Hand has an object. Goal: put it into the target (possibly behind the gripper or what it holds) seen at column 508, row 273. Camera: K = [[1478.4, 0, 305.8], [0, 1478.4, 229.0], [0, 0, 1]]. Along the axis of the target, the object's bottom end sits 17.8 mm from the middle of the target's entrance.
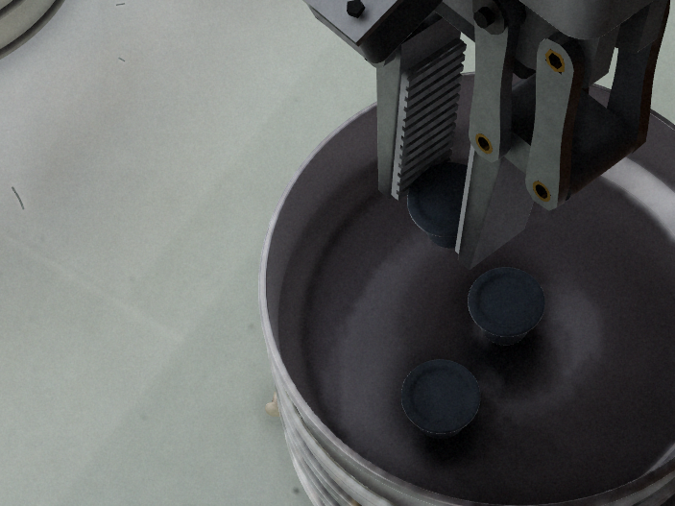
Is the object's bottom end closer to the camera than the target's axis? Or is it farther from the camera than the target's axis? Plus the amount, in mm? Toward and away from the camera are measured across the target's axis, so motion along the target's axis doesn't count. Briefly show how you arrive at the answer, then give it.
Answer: Lower end at [452, 225], target at [508, 273]
Gap along the axis ≈ 17.8 mm
Pushed straight in, it lands at [451, 254]
Its miss has a component of 15.2 px farther from the camera
Scale that way ≈ 2.79 px/mm
Offset = 15.2 / 2.79 = 5.4 mm
So: 5.4 mm farther

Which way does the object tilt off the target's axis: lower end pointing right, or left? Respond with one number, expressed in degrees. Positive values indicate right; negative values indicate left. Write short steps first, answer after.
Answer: Lower end at [452, 225]
10 mm back along its center line: [450, 209]
If it were straight, that would be at [452, 208]
The difference has a component of 2.0 px left
At about 3.38 px/mm, that's 2.0 / 3.38 = 0.6 mm
Its top leans asin(0.6 / 10) = 3° that way, so its lower end points right
So: +3
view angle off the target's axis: 29°
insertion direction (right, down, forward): [0.07, 0.51, 0.86]
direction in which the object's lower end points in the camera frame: [0.14, 0.48, 0.87]
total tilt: 4°
